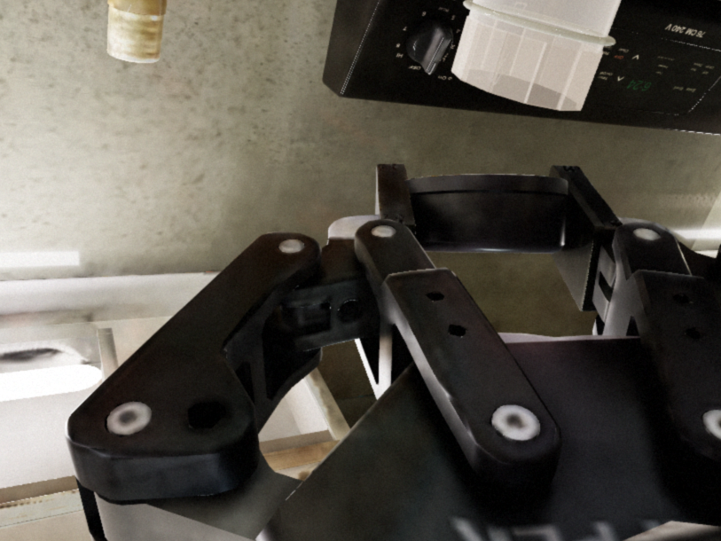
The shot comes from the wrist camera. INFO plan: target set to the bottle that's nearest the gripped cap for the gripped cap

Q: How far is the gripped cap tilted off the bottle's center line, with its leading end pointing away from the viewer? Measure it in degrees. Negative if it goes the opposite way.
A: +24

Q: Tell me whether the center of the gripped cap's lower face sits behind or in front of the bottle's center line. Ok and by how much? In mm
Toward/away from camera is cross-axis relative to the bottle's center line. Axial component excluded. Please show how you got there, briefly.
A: Leading end at (482, 181), bottle at (516, 87)
Gap along the axis ≈ 21.9 mm
Pushed straight on, it lands at (510, 99)
Its miss has a component of 12.5 px toward the viewer
Scale that way ≈ 0.72 px/mm
Offset = 12.5 / 0.72 = 17.4 mm
Answer: 17.4 mm in front

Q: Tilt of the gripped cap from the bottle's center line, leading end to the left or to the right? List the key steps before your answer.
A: Leading end at (482, 181)
10 mm back along its center line: (482, 220)
If it were straight, that would be at (470, 216)
The difference has a component of 12.4 px to the right
At about 3.95 px/mm, that's 12.4 / 3.95 = 3.1 mm
Its back end leans asin(3.1 / 10) = 18° that way, so its leading end points to the left
Answer: Left

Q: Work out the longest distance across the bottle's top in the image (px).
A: 135

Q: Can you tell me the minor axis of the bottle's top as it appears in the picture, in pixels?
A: 23

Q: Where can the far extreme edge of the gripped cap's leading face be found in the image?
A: (490, 187)

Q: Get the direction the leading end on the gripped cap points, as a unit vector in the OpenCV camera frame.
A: [0.01, -1.00, 0.04]

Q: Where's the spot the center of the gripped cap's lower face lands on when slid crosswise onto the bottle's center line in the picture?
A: (491, 163)
